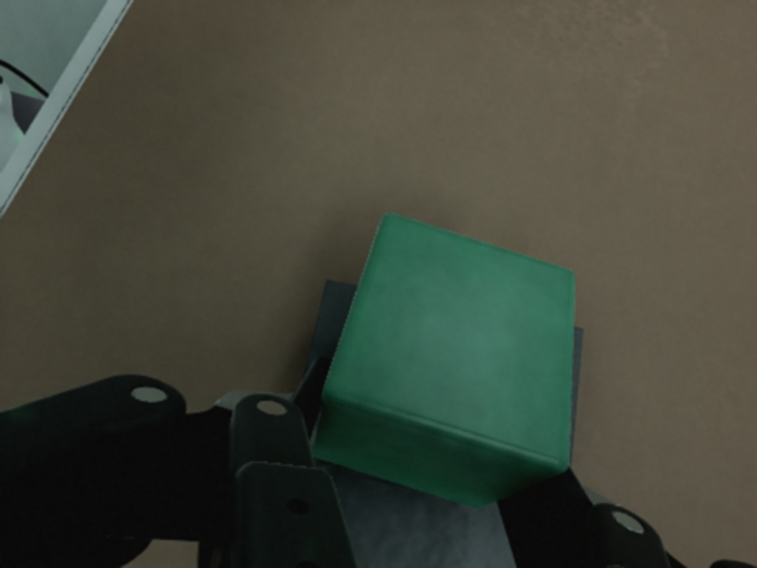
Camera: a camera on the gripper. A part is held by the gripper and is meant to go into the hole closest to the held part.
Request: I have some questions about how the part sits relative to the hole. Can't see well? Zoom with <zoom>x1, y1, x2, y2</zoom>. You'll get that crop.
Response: <zoom>180, 188, 560, 568</zoom>
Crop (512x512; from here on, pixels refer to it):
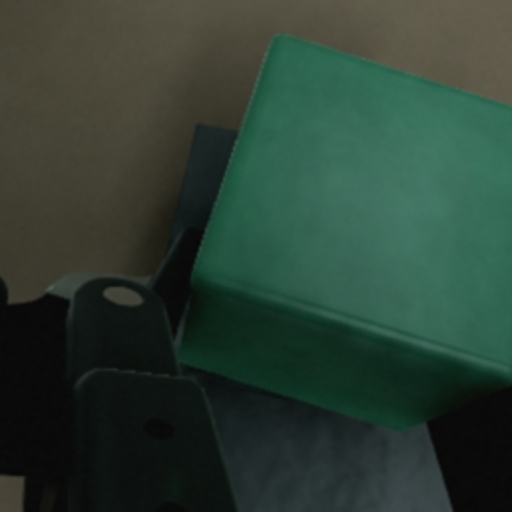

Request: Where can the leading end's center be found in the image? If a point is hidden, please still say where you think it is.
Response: [314, 285]

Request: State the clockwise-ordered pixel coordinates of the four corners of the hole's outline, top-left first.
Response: [229, 167], [430, 206], [400, 425], [182, 377]

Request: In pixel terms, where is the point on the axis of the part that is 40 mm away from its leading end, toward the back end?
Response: [367, 208]

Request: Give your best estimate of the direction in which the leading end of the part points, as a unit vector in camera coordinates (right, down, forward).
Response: [-0.17, 0.53, 0.83]

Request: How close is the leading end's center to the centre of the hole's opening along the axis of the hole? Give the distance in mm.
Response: Unclear from nearly end-on: roughly 5 to 22 mm. A look from the side would help.

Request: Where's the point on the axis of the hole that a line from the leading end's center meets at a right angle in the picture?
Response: [312, 287]

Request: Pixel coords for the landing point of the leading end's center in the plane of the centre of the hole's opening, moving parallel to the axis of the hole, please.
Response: [311, 287]

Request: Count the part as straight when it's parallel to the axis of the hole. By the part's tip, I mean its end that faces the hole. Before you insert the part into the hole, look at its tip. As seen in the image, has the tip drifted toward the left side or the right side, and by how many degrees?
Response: The left side, 11 degrees

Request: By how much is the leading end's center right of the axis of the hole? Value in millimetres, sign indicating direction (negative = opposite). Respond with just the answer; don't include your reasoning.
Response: 0

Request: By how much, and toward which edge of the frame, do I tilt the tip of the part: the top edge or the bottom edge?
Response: 16° toward the top edge

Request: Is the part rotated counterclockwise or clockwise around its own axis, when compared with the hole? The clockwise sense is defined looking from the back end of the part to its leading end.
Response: Clockwise

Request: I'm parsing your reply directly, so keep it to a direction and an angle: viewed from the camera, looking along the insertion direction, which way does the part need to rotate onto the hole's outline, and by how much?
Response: counterclockwise 5°

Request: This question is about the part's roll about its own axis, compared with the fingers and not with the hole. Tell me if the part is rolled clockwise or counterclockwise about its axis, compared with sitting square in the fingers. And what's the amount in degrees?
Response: 0°
